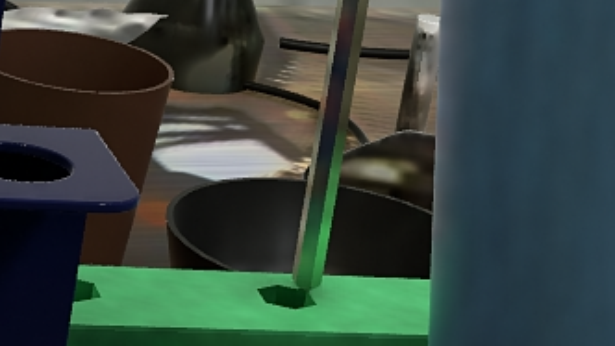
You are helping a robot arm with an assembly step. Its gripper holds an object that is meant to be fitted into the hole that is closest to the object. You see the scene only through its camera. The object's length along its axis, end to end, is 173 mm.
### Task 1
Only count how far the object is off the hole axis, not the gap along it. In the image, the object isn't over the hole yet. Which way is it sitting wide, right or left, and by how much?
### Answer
Right, 3 mm
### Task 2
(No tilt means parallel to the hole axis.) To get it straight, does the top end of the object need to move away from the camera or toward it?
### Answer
Toward
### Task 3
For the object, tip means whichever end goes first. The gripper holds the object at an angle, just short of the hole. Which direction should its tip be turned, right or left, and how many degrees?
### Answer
Left, 2 degrees
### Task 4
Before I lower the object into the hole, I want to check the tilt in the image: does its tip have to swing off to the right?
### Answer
No
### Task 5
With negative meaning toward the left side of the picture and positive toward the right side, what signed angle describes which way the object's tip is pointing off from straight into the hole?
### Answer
+2°
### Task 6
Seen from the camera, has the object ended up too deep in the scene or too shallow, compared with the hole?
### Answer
Too deep
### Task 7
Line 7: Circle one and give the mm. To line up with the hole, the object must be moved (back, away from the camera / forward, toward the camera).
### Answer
Forward, toward the camera, 5 mm
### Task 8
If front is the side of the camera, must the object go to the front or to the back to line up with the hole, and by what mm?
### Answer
To the front, 5 mm.
